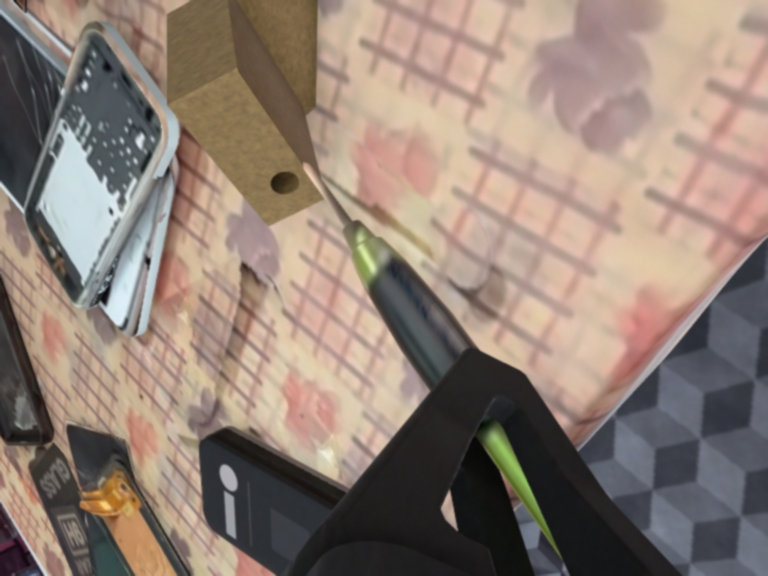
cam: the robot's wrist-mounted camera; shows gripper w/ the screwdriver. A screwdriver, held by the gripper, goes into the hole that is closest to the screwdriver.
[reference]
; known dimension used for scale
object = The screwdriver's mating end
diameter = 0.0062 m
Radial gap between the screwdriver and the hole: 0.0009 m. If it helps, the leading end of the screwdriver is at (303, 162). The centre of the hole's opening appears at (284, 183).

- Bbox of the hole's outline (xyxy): [270, 171, 299, 194]
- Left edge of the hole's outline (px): (270, 185)
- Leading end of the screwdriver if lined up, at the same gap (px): (285, 187)
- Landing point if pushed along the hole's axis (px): (302, 157)
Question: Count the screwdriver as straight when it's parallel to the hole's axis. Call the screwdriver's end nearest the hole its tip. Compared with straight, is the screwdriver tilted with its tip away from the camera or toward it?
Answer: It's tilted with its tip toward the camera.
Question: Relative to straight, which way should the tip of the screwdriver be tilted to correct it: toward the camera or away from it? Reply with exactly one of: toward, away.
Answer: away
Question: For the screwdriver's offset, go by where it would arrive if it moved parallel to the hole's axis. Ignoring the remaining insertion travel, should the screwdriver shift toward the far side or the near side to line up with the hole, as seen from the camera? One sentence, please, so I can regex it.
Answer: It should shift toward the far side.
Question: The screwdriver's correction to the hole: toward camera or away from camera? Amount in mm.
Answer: Away from camera, 7.4 mm.
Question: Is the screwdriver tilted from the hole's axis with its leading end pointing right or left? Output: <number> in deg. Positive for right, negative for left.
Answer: -18
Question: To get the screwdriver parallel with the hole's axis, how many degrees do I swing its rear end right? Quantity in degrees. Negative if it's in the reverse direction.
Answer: -18
